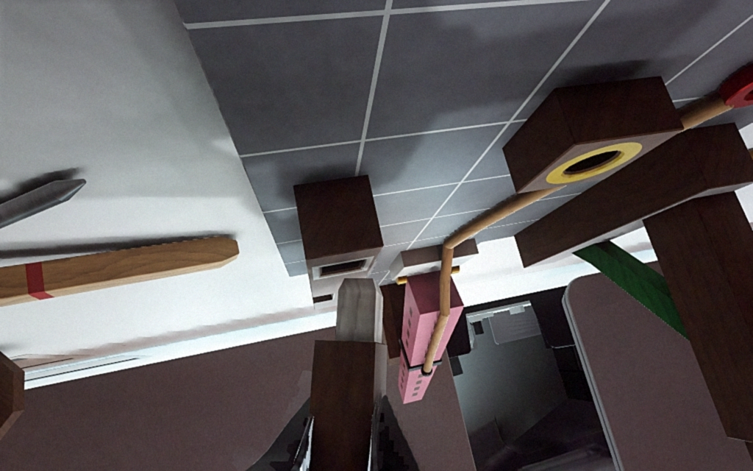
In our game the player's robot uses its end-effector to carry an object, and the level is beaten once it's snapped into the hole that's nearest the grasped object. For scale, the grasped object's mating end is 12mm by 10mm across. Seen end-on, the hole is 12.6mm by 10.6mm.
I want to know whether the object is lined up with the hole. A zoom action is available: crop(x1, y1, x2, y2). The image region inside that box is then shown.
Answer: crop(240, 191, 520, 471)
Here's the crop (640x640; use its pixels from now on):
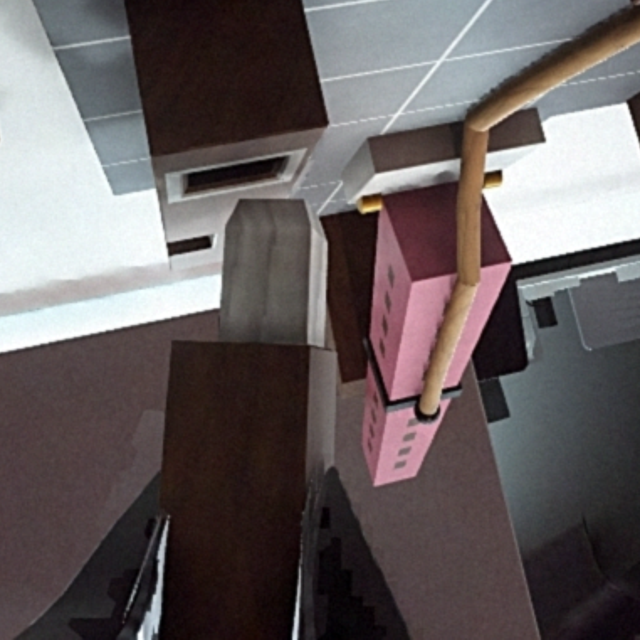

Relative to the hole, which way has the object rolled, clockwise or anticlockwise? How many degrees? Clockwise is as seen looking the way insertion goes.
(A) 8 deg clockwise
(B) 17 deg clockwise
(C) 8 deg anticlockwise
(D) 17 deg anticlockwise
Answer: D

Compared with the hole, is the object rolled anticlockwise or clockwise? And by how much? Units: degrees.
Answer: 17 deg anticlockwise

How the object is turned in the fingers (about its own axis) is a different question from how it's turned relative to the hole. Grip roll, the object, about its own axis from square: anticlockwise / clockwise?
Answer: anticlockwise

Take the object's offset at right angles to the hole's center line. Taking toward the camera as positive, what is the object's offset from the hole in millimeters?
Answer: -2.5 mm

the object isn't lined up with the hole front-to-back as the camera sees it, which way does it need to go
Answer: forward, toward the camera

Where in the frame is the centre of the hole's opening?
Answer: (233, 177)

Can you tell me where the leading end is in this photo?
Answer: (279, 206)

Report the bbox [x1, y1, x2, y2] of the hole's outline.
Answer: [184, 156, 286, 196]

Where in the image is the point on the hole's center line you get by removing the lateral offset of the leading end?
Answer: (239, 211)

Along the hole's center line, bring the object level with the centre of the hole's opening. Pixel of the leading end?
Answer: (273, 173)

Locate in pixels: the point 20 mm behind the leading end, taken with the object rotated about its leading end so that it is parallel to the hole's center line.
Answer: (314, 378)
